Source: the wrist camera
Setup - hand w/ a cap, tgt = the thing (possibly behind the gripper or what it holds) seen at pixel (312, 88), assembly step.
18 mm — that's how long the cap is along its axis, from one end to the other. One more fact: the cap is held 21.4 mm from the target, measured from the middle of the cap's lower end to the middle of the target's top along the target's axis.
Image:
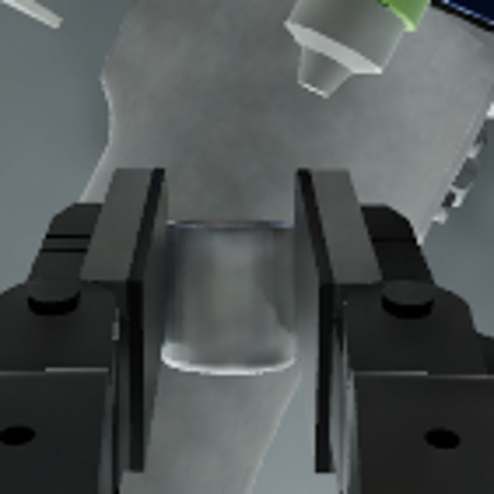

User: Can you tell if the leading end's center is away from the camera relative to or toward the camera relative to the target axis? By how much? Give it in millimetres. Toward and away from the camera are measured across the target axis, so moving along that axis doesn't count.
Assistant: Can't tell exactly from this view: probably between 9 mm toward and 15 mm away. A closer look or another angle would help.
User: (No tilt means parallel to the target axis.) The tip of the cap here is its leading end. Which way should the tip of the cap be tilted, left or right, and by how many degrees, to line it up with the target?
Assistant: Right, 27 degrees
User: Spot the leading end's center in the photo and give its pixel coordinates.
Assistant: (230, 222)
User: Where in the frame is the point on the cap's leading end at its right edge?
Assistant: (296, 223)
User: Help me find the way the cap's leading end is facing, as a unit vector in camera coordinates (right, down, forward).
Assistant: [0.01, -0.99, 0.11]
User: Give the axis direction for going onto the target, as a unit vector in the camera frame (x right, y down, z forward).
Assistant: [0.46, -0.88, 0.10]
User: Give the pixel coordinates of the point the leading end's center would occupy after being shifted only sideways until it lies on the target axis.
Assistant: (241, 227)
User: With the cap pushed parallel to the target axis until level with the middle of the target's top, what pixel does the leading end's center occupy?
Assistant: (302, 81)
